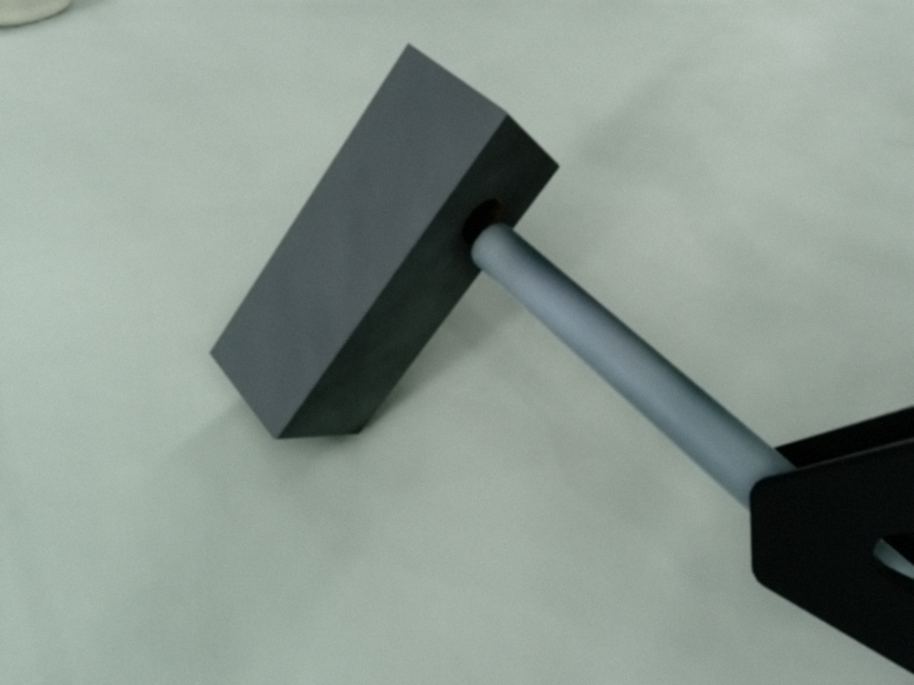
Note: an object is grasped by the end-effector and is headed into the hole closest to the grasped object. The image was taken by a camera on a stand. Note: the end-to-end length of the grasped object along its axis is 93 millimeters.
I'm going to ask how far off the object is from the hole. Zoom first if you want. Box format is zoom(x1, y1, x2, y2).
zoom(440, 160, 640, 360)
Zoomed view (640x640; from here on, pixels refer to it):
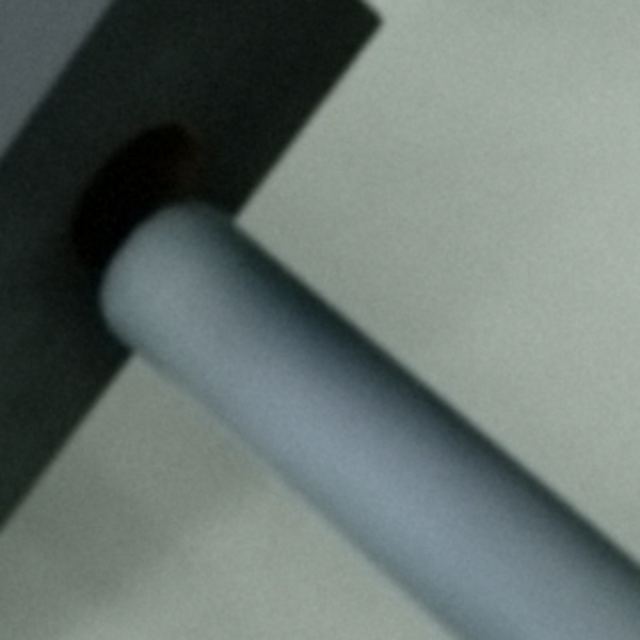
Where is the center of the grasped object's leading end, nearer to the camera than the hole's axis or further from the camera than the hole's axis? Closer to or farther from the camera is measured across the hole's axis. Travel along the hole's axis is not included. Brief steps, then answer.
Leading end at (151, 257), hole at (135, 199)
Gap along the axis ≈ 2.8 mm
Pushed straight in, it lands at (121, 231)
Its miss has a component of 9.7 px further from the camera
Scale that way ≈ 8.19 px/mm
Offset = 9.7 / 8.19 = 1.2 mm
Final answer: further
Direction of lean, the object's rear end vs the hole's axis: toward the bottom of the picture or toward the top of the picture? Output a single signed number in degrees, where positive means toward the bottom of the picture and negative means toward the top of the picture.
1
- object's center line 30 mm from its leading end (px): (507, 567)
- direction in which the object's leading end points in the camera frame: [-0.63, -0.64, 0.43]
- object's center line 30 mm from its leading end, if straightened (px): (514, 562)
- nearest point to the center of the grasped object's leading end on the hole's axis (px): (165, 224)
